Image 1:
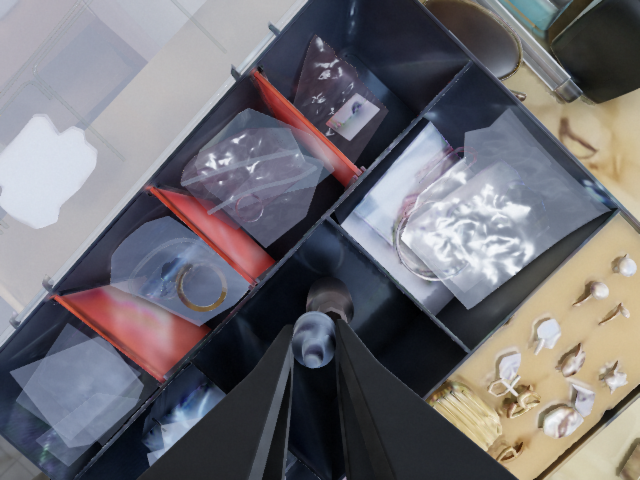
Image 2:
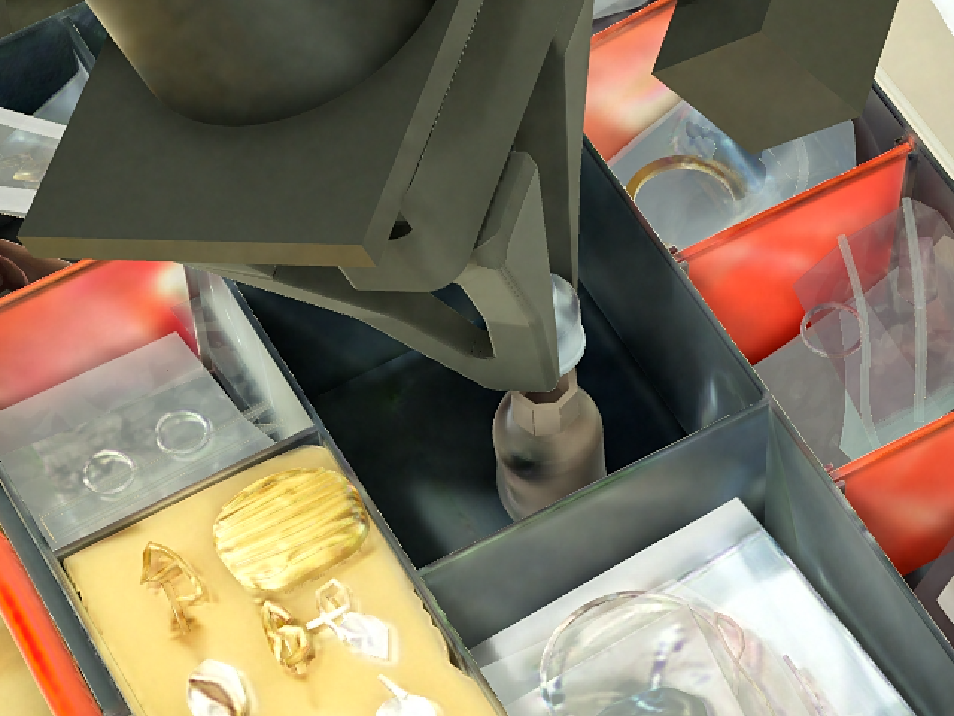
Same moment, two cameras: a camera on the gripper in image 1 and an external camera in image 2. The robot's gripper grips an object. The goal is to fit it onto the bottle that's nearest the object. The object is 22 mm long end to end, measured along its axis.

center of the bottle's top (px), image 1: (330, 323)
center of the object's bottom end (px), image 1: (315, 332)
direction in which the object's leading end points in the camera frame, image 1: [0.01, -0.07, 1.00]
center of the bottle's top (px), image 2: (543, 381)
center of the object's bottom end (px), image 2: (538, 344)
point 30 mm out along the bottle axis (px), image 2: (538, 287)
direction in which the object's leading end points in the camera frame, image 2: [0.05, 0.54, 0.84]
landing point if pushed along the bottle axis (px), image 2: (538, 351)
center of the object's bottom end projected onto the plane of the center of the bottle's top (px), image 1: (315, 330)
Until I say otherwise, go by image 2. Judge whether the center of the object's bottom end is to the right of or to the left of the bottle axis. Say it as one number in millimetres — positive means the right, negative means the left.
-0.6
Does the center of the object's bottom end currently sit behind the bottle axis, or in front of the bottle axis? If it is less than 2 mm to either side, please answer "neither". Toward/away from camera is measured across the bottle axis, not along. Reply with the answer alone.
behind
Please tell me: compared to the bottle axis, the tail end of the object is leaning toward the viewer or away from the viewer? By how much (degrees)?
toward, 0.7°
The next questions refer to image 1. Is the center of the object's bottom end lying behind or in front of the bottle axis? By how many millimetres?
behind, 2.9 mm
